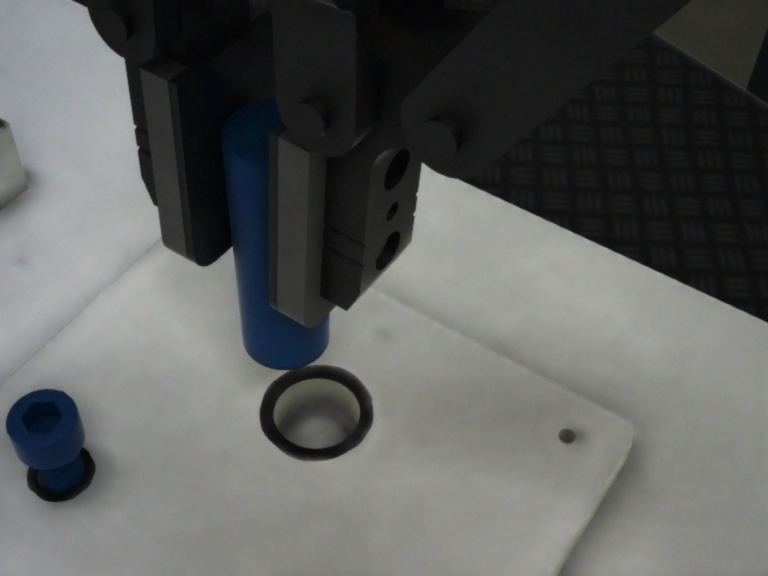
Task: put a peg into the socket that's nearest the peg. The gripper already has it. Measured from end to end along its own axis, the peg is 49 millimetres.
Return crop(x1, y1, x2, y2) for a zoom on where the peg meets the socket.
crop(160, 260, 420, 520)
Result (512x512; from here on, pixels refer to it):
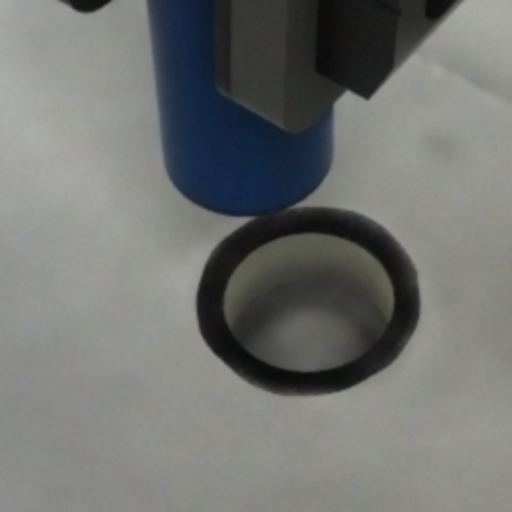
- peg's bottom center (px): (248, 151)
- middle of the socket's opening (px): (308, 298)
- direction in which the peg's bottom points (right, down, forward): [-0.03, 0.65, 0.76]
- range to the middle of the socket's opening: 22.1 cm
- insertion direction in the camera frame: [-0.03, 0.65, 0.76]
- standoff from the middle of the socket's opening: 25 mm
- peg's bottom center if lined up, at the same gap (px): (303, 145)
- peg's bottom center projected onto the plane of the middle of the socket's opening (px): (259, 303)
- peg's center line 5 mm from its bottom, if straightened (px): (246, 117)
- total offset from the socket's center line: 5 mm
